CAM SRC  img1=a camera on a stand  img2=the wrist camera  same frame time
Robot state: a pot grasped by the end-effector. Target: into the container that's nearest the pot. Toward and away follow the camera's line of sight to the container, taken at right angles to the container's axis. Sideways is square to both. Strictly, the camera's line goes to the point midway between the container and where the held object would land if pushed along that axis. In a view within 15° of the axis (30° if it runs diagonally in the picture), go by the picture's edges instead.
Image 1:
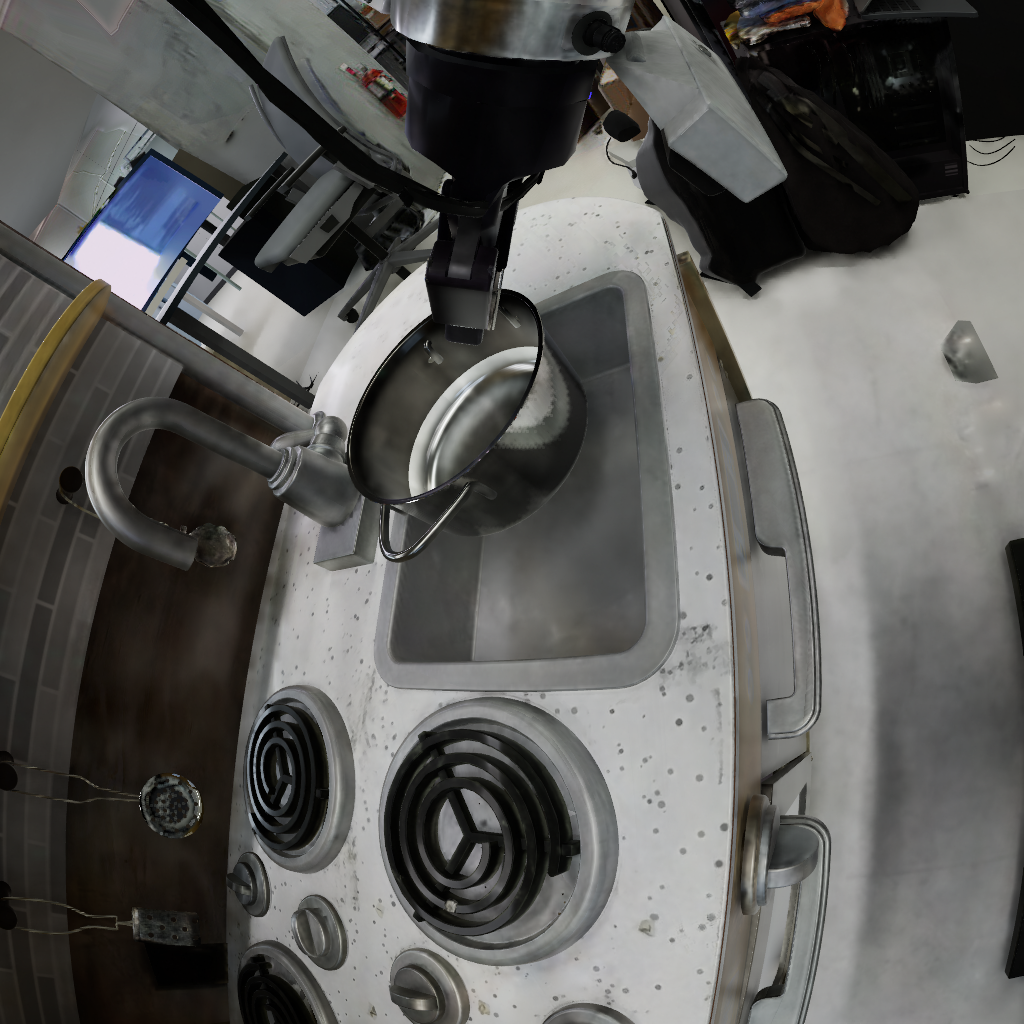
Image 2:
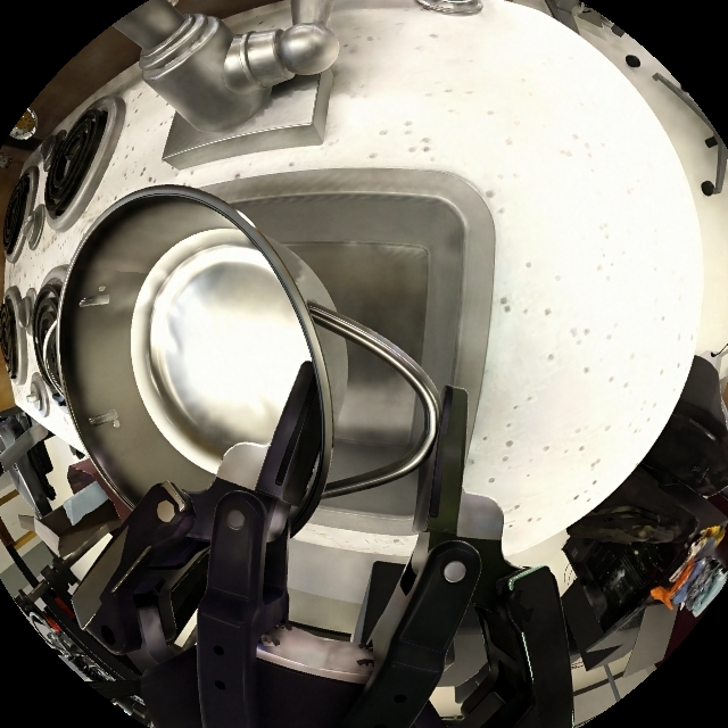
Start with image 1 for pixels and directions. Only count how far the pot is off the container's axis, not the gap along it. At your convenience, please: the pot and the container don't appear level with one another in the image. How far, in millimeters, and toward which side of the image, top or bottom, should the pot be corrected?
Toward the bottom, 5 mm
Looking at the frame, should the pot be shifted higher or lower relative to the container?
Lower
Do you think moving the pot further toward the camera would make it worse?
No
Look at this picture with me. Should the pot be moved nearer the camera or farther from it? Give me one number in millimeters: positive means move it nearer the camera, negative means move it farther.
+7 mm
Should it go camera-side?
Yes.
